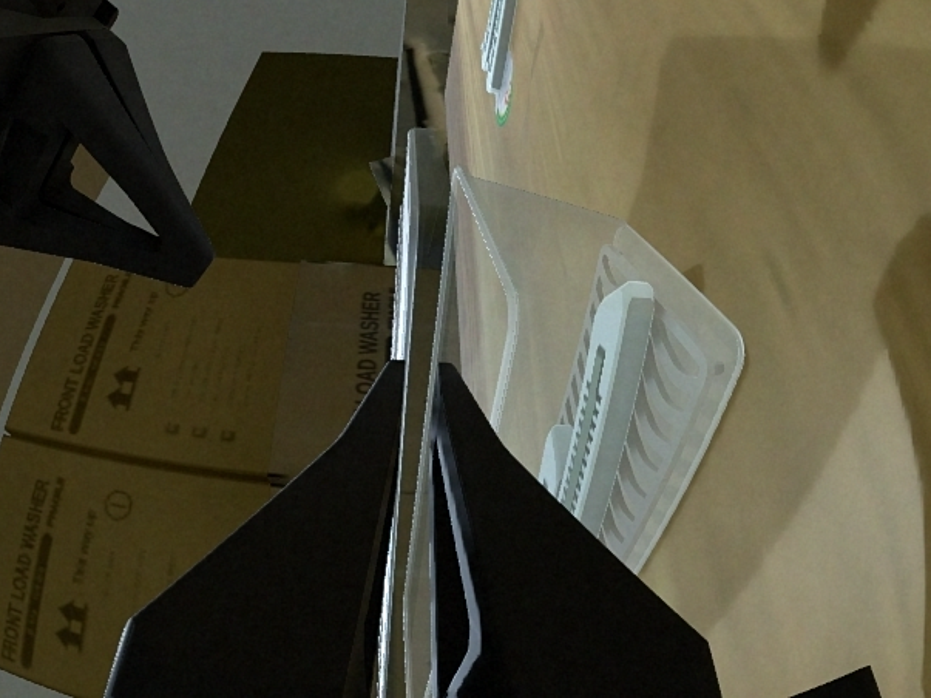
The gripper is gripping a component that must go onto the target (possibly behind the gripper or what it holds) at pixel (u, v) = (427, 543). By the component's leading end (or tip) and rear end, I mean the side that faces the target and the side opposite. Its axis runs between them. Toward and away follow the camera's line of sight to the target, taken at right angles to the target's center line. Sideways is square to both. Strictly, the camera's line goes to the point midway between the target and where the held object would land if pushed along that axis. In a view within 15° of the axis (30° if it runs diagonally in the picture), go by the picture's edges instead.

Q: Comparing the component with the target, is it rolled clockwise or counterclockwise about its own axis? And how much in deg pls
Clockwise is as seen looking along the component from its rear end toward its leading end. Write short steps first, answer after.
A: Across its leading end, its midline runs from [408, 432] to [410, 644]
Matched to the target, that would run from [408, 430] to [410, 646]
So it's rolled about 1° counterclockwise
Final answer: counterclockwise, 1°
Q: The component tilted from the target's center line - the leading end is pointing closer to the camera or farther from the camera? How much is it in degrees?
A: closer, 1°
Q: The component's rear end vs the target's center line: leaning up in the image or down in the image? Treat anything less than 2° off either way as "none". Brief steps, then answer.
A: Leading end at [409, 521]
10 mm back along its center line: [383, 520]
If it were straight, that would be at [383, 520]
The difference has a component of 0.3 px up in the image
At about 2.42 px/mm, that's 0.3 / 2.42 = 0.1 mm
Its rear end leans asin(0.1 / 10) = 1° that way, so its leading end points down in the image
Final answer: none
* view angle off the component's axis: 87°
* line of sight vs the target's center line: 84°
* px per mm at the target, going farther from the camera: 0.3
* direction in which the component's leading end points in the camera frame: [1.00, 0.06, 0.06]
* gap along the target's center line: 7.9 mm
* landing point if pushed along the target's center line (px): [428, 522]
